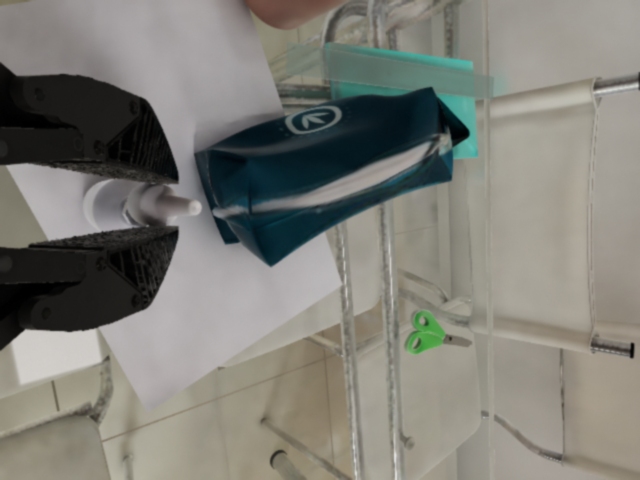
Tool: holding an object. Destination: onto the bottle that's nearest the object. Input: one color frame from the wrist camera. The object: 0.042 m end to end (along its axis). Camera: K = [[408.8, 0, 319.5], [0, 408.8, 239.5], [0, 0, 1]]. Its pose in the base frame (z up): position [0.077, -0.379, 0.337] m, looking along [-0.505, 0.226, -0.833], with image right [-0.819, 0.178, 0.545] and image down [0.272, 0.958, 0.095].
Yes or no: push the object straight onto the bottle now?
No. Swing the object's tail end 14.9 degrees left, pivoting on its leading end. Move the object 4.5 mm down in the image. Then push it straight on.
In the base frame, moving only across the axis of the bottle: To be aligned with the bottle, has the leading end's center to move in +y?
yes
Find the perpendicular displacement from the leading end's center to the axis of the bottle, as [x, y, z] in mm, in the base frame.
[1.0, 4.3, 0.0]
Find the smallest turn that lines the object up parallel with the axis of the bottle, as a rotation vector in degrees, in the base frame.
[4, 14, 0]
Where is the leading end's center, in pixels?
(147, 204)
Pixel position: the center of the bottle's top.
(141, 212)
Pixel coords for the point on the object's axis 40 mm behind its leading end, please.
(193, 207)
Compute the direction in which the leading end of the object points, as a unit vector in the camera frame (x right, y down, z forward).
[-0.74, -0.09, 0.66]
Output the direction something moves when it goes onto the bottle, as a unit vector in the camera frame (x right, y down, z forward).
[-0.55, -0.10, 0.83]
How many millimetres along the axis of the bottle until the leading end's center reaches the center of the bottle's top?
Can't tell exactly from nearly end-on: roughly 4 to 27 mm. A look from the side would settle it.
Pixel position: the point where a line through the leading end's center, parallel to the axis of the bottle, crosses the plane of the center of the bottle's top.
(141, 203)
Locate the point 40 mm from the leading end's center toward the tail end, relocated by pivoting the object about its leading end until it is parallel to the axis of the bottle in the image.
(167, 206)
